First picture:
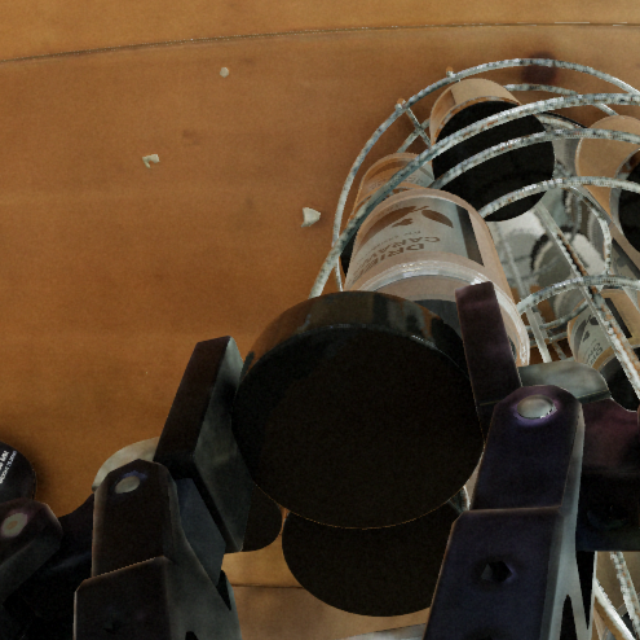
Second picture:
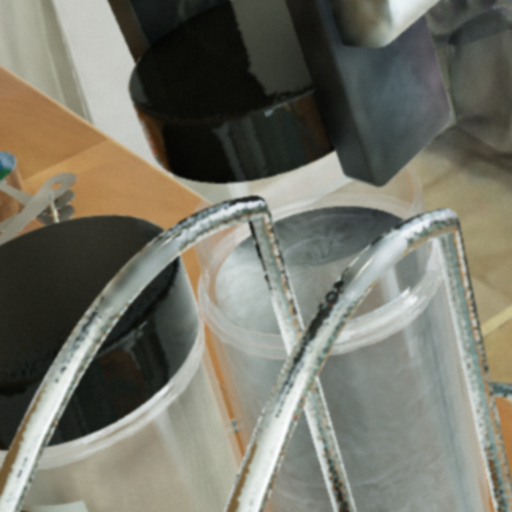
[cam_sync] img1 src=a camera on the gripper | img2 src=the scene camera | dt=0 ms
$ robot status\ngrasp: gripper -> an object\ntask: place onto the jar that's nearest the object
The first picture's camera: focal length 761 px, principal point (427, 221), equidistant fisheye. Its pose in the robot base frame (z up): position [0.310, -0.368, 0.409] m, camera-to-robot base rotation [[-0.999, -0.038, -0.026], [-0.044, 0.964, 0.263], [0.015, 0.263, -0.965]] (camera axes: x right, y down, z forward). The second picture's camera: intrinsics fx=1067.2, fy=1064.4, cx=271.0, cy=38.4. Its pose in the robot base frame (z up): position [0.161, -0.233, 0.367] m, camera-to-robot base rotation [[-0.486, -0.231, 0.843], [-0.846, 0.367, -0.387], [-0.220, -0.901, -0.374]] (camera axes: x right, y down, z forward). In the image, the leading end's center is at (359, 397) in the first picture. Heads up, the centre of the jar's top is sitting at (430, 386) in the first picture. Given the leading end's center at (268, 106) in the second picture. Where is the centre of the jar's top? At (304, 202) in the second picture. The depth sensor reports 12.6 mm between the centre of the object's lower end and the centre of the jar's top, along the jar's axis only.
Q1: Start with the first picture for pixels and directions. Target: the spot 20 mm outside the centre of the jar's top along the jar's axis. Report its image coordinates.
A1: (432, 438)
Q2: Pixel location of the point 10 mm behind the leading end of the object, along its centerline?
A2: (358, 429)
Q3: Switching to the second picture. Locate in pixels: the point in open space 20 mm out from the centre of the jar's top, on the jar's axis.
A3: (278, 99)
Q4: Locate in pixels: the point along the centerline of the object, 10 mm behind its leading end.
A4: (252, 59)
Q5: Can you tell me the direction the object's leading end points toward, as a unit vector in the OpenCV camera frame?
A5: [0.28, 0.85, 0.45]
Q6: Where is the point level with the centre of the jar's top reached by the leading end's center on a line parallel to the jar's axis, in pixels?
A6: (283, 167)
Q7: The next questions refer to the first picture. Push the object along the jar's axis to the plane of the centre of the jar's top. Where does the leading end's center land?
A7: (363, 367)
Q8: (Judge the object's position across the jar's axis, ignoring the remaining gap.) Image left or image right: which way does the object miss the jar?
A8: Image left
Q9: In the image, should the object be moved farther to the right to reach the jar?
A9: Yes
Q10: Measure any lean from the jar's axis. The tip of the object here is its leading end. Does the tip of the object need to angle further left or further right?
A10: Further right
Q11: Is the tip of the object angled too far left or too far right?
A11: Too far left
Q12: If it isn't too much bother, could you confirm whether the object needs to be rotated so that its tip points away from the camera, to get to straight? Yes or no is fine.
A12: Yes
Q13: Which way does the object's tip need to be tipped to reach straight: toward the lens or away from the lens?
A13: Away from the lens, by 5°.
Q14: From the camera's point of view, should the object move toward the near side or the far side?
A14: Toward the far side.
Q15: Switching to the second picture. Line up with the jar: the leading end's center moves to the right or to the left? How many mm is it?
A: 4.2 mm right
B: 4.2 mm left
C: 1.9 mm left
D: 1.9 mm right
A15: D
